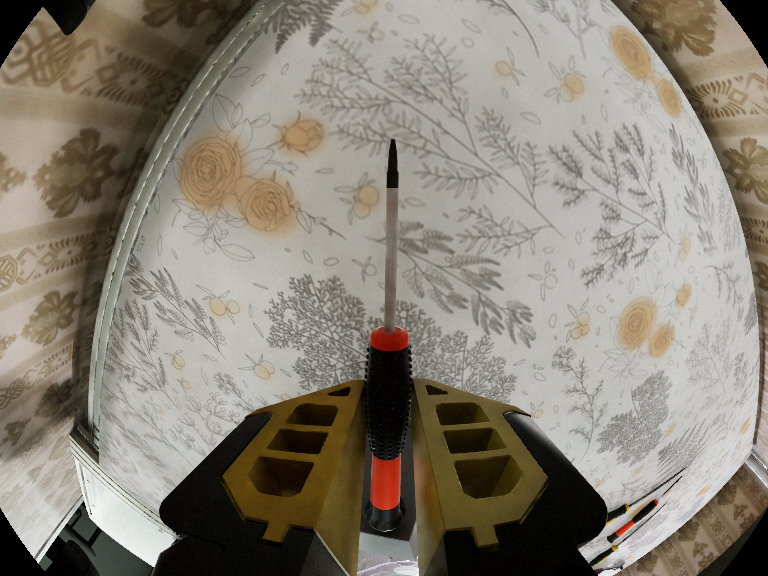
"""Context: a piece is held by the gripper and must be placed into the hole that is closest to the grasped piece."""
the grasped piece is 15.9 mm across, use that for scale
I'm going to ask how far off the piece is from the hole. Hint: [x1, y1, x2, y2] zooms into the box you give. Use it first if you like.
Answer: [300, 426, 450, 576]
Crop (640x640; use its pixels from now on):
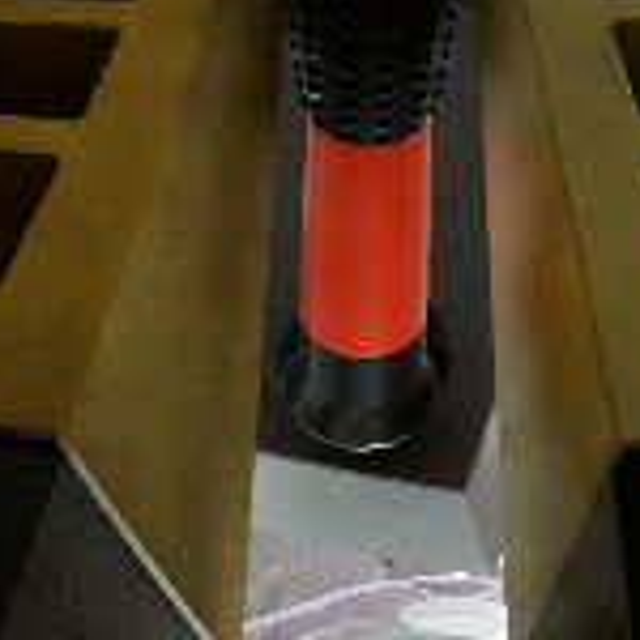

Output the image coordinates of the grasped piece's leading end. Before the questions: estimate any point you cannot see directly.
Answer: (360, 393)

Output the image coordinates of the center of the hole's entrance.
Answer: (362, 356)

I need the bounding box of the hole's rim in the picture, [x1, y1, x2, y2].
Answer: [275, 288, 451, 429]

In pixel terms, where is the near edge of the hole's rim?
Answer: (388, 424)

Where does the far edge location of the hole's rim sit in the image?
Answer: (339, 293)

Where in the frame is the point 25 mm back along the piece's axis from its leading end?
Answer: (364, 265)

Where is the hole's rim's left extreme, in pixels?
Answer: (277, 382)

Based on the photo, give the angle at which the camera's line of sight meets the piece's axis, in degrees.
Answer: 30

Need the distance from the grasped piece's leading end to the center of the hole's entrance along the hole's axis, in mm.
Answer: 2

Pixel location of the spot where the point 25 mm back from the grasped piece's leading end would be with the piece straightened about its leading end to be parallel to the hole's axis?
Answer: (313, 269)

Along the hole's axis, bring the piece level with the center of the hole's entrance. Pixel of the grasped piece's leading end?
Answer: (364, 403)

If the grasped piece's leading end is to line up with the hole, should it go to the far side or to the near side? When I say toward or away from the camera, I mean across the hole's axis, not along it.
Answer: Far side

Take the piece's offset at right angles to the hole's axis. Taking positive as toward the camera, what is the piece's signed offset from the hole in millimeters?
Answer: +6 mm
